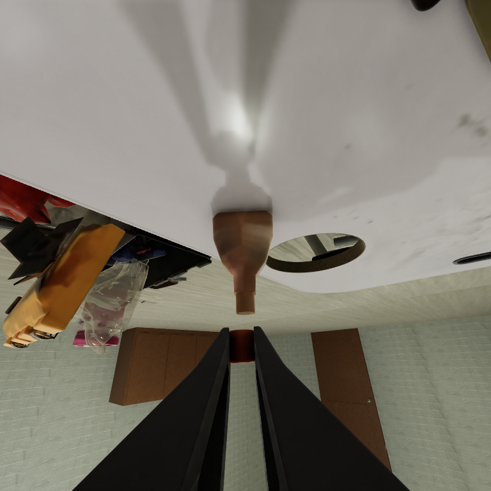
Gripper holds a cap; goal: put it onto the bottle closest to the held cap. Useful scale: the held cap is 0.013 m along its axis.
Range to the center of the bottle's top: 11.2 cm
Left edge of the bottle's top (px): [236, 313]
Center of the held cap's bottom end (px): [241, 330]
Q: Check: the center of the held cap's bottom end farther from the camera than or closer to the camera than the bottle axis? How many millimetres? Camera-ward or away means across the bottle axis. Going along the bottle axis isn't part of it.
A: Can't tell exactly from this view: probably between 3.0 mm closer and 9.0 mm farther. I'd look again from closer, or from another side.
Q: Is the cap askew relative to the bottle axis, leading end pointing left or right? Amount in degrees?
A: 0.2 degrees left
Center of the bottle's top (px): [245, 313]
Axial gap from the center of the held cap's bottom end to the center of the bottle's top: 7.6 mm
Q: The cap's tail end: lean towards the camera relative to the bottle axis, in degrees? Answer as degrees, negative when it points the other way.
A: 0.4
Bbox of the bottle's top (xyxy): [236, 311, 255, 314]
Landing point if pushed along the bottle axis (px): [241, 314]
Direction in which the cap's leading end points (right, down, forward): [-0.04, -0.89, 0.45]
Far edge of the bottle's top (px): [245, 314]
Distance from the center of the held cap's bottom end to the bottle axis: 2.8 mm
